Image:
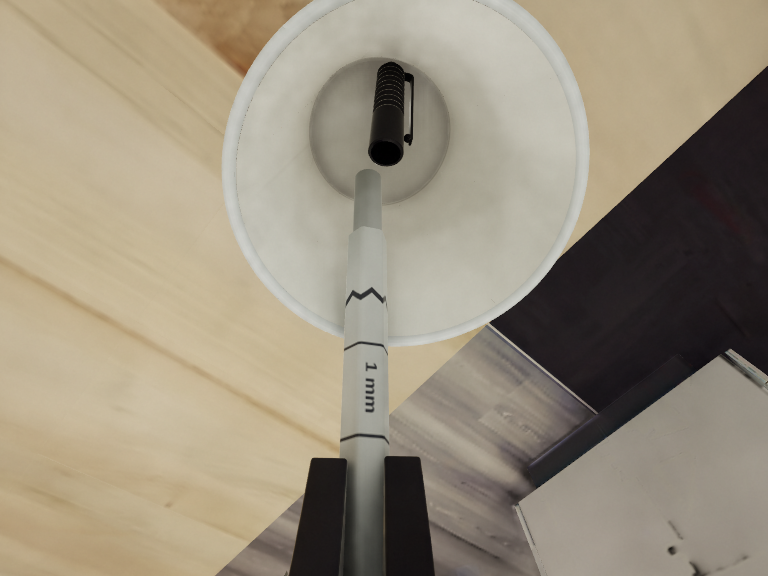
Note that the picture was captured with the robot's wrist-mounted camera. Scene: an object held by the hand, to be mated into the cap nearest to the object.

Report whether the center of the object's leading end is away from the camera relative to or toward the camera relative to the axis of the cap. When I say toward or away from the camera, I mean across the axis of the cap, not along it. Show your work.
Leading end at (368, 179), cap at (385, 153)
Gap along the axis ≈ 11.4 mm
Pushed straight in, it lands at (370, 156)
Its miss has a component of 4.1 px away from the camera
Scale that way ≈ 2.26 px/mm
Offset = 4.1 / 2.26 = 1.8 mm
Answer: Away

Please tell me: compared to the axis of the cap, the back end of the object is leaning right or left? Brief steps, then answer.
Leading end at (368, 179)
50 mm back along its center line: (366, 303)
If it were straight, that would be at (356, 309)
The difference has a component of 10.0 px right
At about 3.68 px/mm, that's 10.0 / 3.68 = 2.7 mm
Its back end leans asin(2.7 / 50) = 3° that way, so its leading end points left
Answer: Right

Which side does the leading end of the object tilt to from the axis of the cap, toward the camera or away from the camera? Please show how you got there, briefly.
If it were straight, the object would be seen about 44° from end-on
It's seen about 40° from end-on
Its back end leans 44 - 40 = 4° toward the camera, so its leading end points away from the camera
Answer: Away

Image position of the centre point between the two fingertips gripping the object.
(364, 497)

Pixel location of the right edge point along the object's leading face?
(381, 180)

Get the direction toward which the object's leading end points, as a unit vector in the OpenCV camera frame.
[-0.01, -0.81, 0.59]
